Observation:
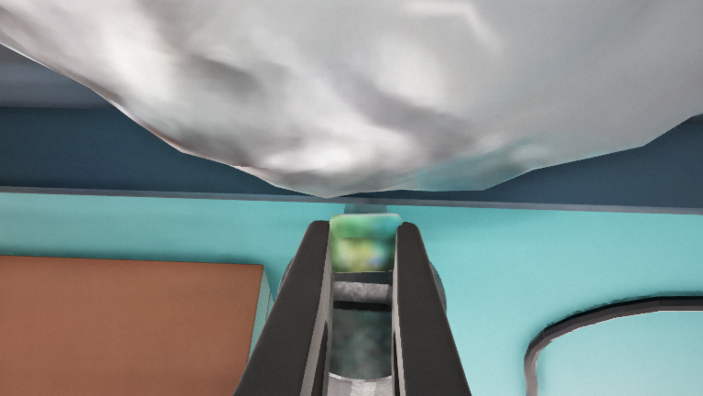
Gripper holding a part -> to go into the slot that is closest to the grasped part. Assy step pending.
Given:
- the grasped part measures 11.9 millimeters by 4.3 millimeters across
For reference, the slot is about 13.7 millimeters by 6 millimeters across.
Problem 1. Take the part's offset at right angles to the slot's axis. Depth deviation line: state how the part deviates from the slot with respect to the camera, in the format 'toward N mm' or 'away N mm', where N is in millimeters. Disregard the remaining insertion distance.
toward 0.9 mm

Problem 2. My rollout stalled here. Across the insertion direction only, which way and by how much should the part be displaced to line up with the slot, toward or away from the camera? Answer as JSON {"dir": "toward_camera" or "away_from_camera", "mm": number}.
{"dir": "away_from_camera", "mm": 0.9}

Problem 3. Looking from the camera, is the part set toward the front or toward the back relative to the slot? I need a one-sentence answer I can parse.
It is set toward the front.

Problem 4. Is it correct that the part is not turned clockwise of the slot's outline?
Yes

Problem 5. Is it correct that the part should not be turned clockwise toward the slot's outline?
No

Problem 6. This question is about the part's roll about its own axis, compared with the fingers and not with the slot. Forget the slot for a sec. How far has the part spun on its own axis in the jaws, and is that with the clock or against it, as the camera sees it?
5 degrees against the clock

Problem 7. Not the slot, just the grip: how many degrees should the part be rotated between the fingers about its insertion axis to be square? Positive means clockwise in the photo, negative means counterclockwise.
5°

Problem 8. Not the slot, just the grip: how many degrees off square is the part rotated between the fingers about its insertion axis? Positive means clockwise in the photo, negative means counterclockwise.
-5°
